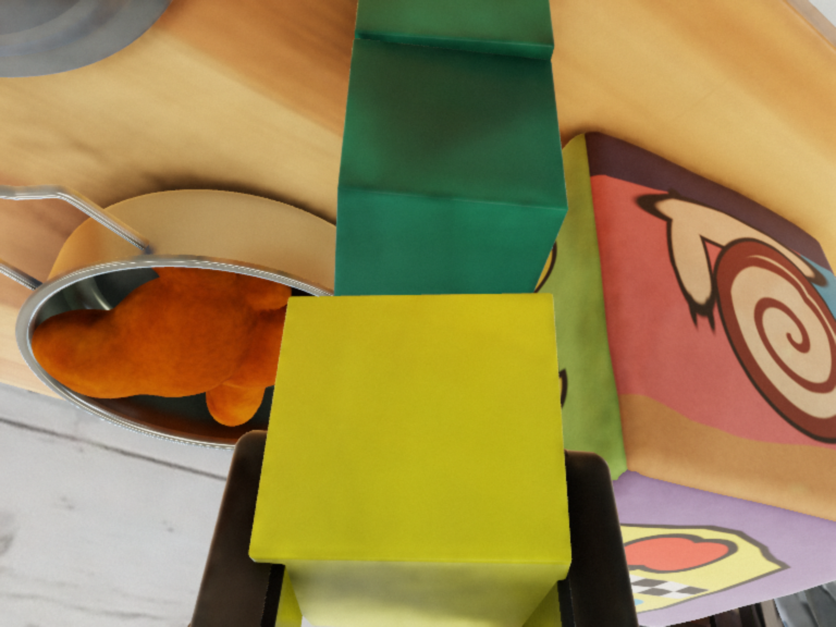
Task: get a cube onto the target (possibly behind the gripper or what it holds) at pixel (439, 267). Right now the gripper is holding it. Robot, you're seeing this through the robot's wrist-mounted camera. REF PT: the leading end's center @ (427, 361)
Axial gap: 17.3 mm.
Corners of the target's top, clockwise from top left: (336, 186), (571, 209), (519, 330), (331, 315)
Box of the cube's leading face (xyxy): [287, 292, 553, 413]
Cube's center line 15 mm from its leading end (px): (423, 476)
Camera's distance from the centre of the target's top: 10.8 cm
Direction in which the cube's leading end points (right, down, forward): [0.04, -0.84, 0.54]
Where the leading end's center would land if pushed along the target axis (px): (429, 251)
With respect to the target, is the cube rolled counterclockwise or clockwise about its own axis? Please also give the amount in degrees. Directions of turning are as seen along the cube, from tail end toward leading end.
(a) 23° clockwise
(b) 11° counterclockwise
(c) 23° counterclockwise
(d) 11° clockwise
b
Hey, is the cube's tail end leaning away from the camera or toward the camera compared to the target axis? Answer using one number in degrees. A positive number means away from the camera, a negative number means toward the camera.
0
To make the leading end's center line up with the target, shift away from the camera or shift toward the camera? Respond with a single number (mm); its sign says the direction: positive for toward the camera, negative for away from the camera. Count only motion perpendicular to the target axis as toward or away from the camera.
-3.6
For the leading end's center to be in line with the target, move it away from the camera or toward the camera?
Away
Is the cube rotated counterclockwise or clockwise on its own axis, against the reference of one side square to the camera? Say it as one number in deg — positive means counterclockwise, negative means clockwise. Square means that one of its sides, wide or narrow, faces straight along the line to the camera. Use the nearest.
5
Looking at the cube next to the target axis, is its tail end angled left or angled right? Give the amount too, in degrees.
Left, 1°
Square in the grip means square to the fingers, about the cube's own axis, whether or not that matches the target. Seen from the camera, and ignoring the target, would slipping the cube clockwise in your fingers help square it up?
Yes
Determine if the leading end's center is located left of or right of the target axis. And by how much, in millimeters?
Left, 1.5 mm
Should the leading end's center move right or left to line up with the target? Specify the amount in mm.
Right, 1.5 mm
